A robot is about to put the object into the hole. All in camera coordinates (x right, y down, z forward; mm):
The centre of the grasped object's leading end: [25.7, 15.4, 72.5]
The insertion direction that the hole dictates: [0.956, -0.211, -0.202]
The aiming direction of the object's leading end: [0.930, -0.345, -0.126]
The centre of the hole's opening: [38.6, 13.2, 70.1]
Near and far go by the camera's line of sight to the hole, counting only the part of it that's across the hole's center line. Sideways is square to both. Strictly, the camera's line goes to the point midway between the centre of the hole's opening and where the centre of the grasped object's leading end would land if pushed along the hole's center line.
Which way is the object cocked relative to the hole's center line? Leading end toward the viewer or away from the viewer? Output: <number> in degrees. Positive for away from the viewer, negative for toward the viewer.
+2.1

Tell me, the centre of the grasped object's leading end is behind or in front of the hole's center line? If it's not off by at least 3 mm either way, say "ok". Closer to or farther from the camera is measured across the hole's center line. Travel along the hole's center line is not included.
ok

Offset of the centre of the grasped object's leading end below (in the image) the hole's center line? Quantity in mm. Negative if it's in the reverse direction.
-0.5

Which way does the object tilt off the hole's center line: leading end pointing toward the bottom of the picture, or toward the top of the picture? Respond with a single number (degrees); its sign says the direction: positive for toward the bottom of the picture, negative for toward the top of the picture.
-8.7
